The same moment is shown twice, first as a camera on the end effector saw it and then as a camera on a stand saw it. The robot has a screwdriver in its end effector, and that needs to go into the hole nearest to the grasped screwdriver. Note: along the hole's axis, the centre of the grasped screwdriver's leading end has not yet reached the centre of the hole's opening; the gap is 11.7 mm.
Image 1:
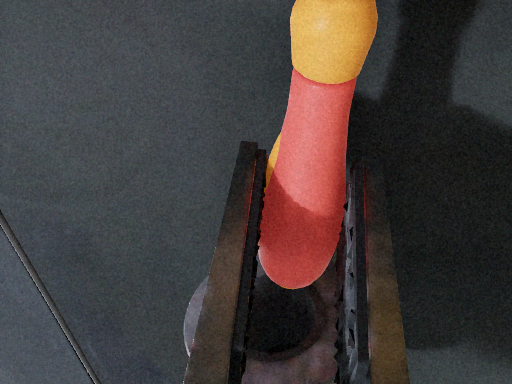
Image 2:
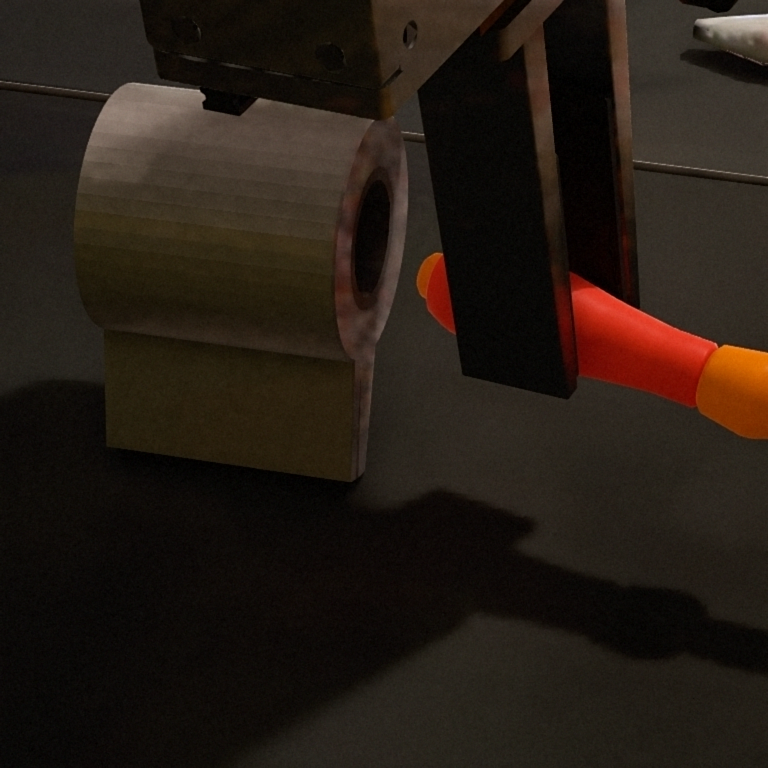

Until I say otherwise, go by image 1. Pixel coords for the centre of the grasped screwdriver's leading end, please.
(289, 281)
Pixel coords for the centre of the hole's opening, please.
(272, 315)
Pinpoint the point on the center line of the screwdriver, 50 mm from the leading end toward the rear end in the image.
(316, 123)
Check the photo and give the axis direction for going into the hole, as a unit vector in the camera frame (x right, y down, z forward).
[0.14, 0.72, 0.68]
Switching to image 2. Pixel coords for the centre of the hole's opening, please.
(372, 237)
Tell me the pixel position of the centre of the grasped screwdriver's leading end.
(421, 271)
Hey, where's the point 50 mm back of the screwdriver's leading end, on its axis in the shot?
(647, 354)
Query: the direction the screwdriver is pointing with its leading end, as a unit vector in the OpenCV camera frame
[-0.87, -0.34, 0.35]
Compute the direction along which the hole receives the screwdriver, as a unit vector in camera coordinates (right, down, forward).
[-0.96, -0.13, 0.26]
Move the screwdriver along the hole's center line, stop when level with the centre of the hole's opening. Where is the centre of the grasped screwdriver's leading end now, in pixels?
(365, 264)
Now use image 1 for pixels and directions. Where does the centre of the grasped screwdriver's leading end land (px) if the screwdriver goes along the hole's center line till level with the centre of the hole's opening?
(293, 307)
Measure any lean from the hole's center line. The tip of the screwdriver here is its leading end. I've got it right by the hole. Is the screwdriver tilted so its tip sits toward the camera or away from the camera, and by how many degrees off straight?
Tip toward the camera, 3°
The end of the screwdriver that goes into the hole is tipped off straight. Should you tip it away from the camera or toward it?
away
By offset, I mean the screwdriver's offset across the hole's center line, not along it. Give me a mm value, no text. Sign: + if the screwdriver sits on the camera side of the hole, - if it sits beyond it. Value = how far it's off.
-1.4
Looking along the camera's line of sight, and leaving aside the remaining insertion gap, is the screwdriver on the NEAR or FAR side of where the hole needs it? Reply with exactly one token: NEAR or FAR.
FAR
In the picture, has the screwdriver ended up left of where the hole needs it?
No
